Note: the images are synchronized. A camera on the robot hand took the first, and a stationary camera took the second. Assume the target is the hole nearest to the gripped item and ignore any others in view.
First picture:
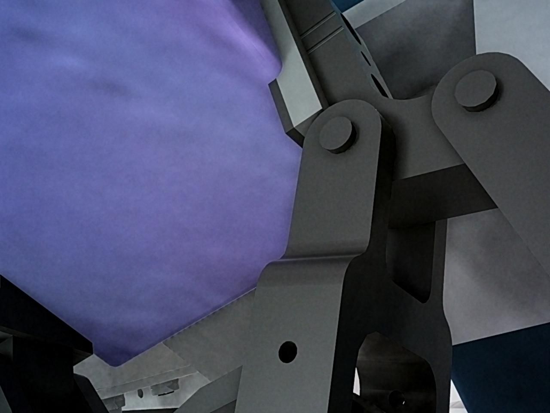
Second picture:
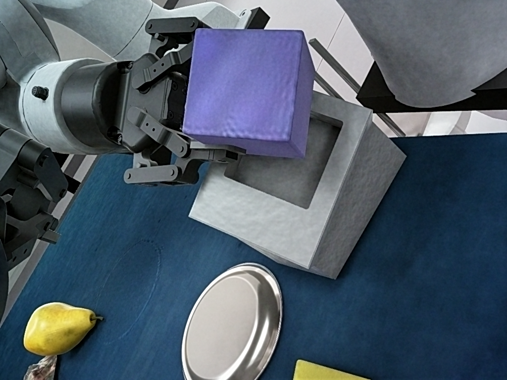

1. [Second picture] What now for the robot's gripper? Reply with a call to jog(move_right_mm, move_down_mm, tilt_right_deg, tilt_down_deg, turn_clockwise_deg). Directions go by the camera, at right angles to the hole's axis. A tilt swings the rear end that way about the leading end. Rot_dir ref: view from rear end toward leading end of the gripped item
jog(12.9, 30.8, 0, -1, 15)
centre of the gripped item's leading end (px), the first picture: (243, 198)
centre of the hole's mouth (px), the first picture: (339, 103)
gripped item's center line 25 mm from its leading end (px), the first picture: (174, 124)
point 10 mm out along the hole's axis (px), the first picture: (316, 73)
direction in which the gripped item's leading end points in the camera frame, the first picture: [0.59, 0.65, 0.48]
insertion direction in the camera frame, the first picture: [0.60, 0.64, 0.48]
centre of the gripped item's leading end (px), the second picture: (265, 110)
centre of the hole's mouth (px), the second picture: (282, 149)
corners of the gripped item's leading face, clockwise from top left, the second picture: (227, 65), (315, 68), (305, 159), (216, 151)
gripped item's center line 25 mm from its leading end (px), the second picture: (257, 102)
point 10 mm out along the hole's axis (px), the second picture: (279, 147)
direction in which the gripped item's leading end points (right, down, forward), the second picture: [0.23, 0.08, 0.97]
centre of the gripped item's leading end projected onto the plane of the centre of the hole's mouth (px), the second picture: (265, 111)
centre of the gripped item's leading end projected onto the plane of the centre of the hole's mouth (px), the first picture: (247, 201)
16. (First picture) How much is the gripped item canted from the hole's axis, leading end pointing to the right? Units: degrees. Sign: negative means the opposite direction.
-1
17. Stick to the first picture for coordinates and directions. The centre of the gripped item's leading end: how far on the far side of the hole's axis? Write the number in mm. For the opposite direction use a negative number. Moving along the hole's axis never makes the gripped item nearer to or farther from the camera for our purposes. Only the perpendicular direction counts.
-7.4
